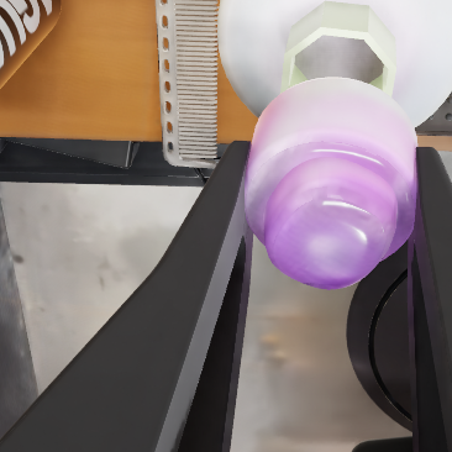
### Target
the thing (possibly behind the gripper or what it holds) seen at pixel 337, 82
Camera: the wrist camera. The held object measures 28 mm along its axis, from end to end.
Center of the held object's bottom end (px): x=334, y=144
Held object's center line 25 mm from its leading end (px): x=325, y=242
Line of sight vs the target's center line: 25°
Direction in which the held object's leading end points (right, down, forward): [0.14, -0.58, 0.80]
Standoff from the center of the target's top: 19.6 mm
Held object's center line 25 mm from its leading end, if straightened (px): x=328, y=227
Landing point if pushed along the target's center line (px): x=338, y=94

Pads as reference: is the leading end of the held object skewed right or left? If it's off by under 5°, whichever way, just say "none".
none

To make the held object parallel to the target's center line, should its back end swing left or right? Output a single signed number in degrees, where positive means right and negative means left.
0

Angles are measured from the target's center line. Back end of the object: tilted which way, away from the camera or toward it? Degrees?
Away from the camera, 6°

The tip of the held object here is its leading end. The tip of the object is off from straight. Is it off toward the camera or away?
toward

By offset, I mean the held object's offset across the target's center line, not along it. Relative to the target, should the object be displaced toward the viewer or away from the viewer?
Toward the viewer

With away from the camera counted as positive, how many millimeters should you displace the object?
-2.6 mm
